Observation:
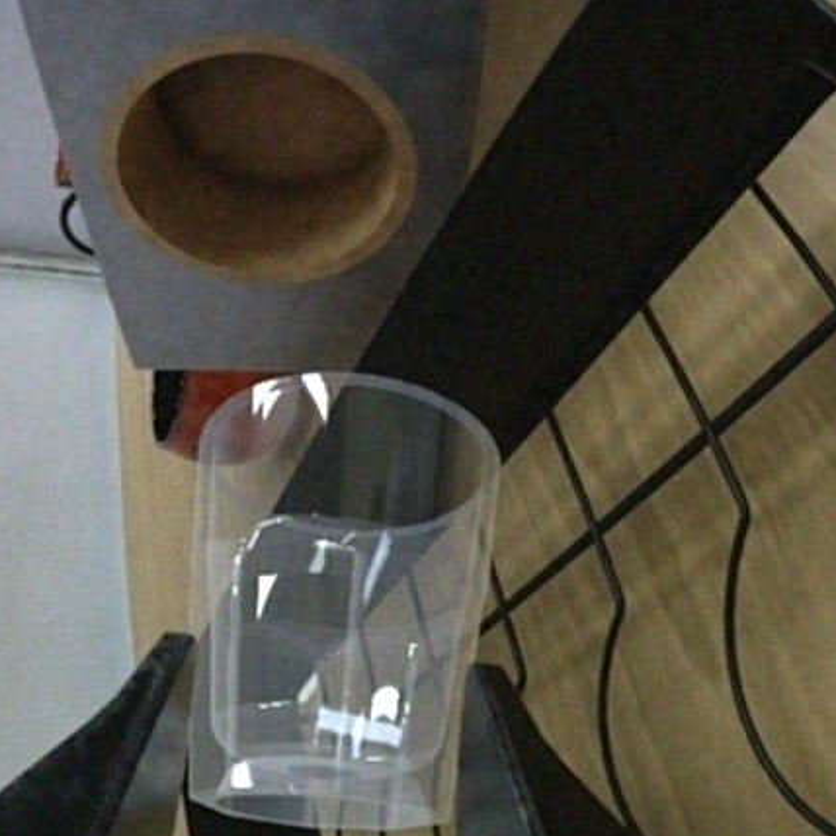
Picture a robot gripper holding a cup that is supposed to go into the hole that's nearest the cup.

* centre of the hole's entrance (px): (254, 173)
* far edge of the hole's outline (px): (246, 271)
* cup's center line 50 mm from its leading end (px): (329, 693)
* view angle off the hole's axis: 37.7 deg
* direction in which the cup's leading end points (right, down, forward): [0.06, -0.91, 0.41]
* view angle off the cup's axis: 57.9 deg
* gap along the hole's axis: 59.8 mm
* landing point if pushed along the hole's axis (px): (364, 273)

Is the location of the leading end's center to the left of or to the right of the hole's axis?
right

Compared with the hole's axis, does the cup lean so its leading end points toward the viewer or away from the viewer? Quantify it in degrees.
toward, 0.6 deg

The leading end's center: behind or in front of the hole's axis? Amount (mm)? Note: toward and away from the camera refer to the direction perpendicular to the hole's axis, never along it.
behind, 27.6 mm

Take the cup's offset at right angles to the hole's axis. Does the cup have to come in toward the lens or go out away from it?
in

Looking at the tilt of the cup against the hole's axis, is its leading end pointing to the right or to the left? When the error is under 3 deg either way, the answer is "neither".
neither
